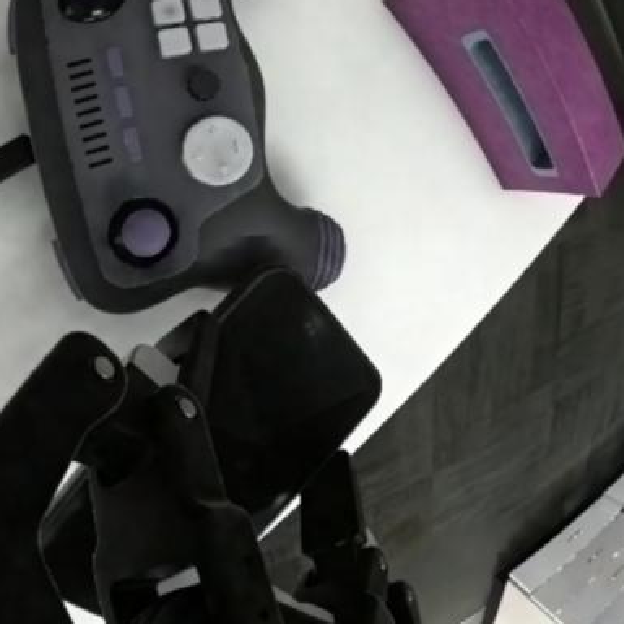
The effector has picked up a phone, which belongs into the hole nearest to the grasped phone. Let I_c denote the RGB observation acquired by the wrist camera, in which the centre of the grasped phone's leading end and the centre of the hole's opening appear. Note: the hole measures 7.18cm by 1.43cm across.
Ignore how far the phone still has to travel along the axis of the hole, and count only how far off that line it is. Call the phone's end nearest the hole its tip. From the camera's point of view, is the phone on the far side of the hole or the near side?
The near side
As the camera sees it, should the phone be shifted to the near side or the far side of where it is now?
the far side
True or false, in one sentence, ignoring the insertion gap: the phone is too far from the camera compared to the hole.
False, it is not too far from the camera.
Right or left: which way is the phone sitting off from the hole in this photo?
right
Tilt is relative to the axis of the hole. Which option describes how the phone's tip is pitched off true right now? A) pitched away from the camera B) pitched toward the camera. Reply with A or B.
A
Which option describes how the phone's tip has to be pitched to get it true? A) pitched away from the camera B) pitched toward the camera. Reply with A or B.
B
